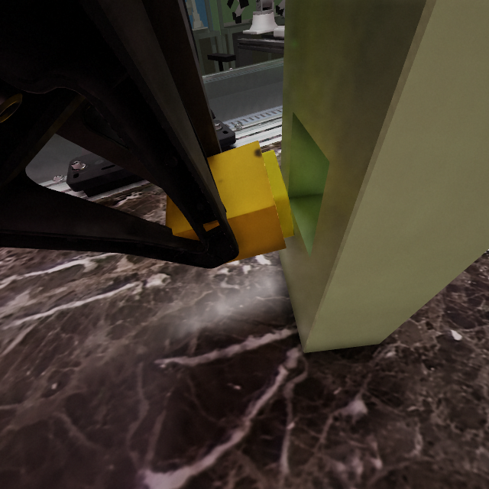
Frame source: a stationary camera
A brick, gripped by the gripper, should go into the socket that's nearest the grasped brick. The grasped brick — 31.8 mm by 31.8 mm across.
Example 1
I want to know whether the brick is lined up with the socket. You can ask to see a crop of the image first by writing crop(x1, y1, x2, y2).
crop(120, 50, 380, 310)
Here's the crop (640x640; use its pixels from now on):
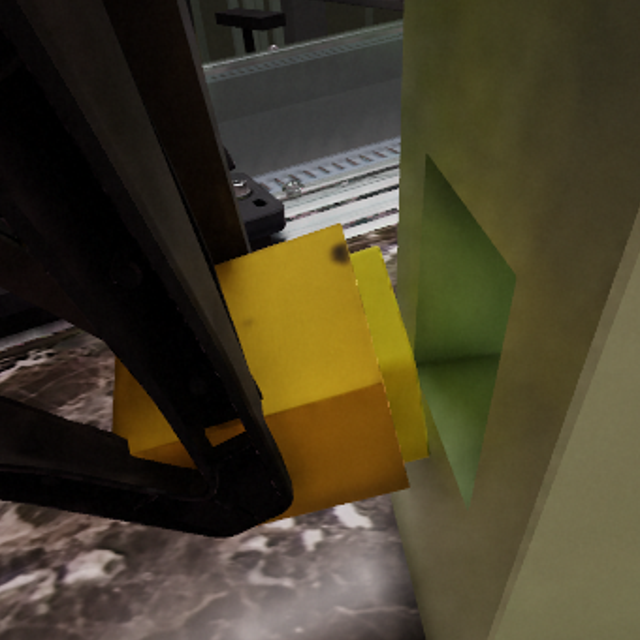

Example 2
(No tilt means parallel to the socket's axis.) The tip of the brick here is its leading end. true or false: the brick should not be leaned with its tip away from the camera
false

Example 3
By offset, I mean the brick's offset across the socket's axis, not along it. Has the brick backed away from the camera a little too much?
Yes

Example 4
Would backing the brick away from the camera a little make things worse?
Yes

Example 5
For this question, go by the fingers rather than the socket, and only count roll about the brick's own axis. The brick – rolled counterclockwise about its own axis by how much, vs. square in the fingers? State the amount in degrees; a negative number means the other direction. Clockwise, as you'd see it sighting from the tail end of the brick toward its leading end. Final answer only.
-13

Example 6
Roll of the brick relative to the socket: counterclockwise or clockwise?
Clockwise

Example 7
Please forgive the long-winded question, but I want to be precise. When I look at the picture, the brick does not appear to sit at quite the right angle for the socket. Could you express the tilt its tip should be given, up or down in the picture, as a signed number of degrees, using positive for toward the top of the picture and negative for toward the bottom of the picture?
-9°

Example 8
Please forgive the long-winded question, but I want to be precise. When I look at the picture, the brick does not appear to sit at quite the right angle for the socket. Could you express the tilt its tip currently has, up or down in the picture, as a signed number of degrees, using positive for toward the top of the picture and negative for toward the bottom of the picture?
+9°

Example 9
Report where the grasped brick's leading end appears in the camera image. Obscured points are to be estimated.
(405, 356)

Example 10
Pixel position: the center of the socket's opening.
(447, 335)

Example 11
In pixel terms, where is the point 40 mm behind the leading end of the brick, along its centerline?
(181, 421)

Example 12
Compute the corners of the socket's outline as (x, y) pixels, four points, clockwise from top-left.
(426, 151), (517, 276), (468, 513), (413, 364)

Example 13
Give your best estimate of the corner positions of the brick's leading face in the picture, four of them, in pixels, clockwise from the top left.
(376, 235), (417, 369), (432, 463), (398, 347)

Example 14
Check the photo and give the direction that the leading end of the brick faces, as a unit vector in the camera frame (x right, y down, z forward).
[0.95, -0.25, -0.18]

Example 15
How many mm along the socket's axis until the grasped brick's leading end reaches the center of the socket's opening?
4 mm

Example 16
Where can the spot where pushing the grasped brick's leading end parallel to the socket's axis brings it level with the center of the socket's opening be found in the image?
(432, 352)

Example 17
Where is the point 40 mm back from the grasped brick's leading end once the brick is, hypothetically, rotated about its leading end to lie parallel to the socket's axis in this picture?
(163, 388)

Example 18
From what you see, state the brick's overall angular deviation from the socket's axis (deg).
12°
